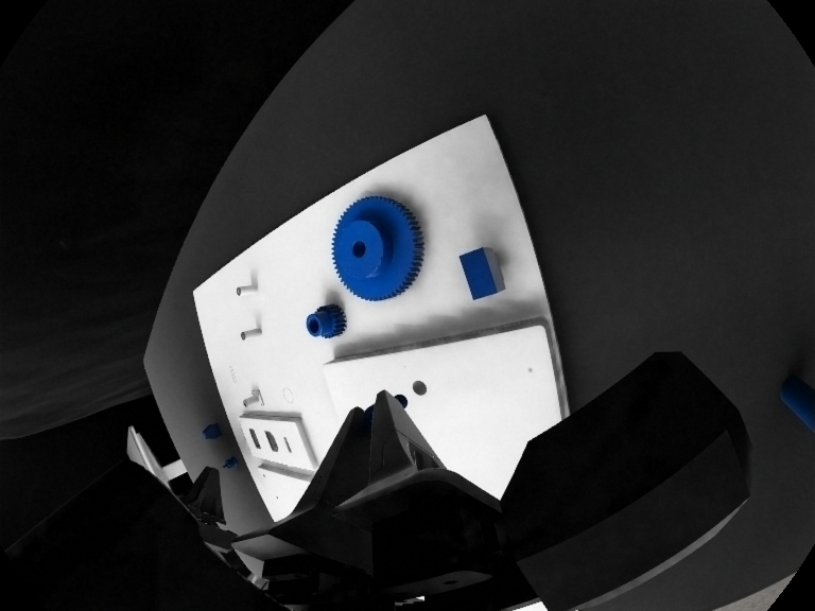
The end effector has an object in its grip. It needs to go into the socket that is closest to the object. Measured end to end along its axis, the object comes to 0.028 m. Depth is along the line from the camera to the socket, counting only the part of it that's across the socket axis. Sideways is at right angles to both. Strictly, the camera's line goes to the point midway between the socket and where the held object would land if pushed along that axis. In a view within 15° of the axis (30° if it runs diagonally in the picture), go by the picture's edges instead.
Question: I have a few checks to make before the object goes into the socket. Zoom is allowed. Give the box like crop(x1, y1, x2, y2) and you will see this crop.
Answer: crop(370, 340, 480, 450)
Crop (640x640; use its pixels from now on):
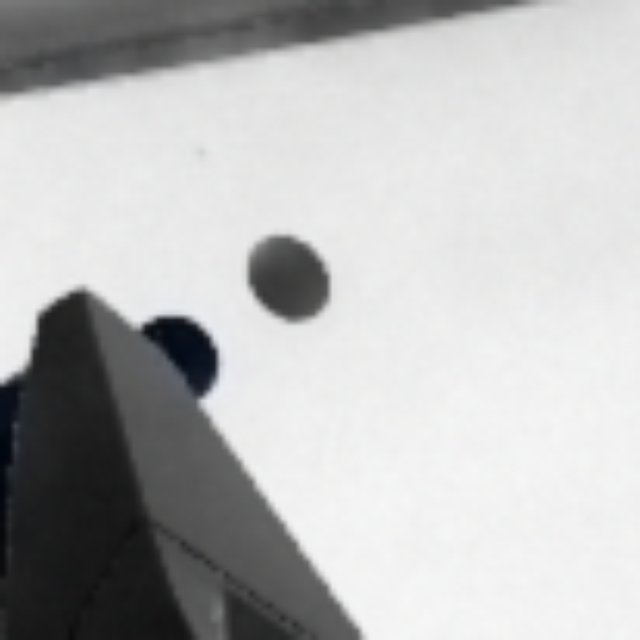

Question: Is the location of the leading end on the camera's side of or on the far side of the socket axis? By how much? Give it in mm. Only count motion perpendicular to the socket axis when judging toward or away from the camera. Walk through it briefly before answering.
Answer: Leading end at (176, 358), socket at (287, 278)
Gap along the axis ≈ 23.9 mm
Pushed straight in, it lands at (306, 261)
Its miss has a component of 25.2 px towards the camera
Scale that way ≈ 8.33 px/mm
Offset = 25.2 / 8.33 = 3.0 mm
Final answer: 3.0 mm to the camera's side
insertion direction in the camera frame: [0.51, -0.15, 0.85]
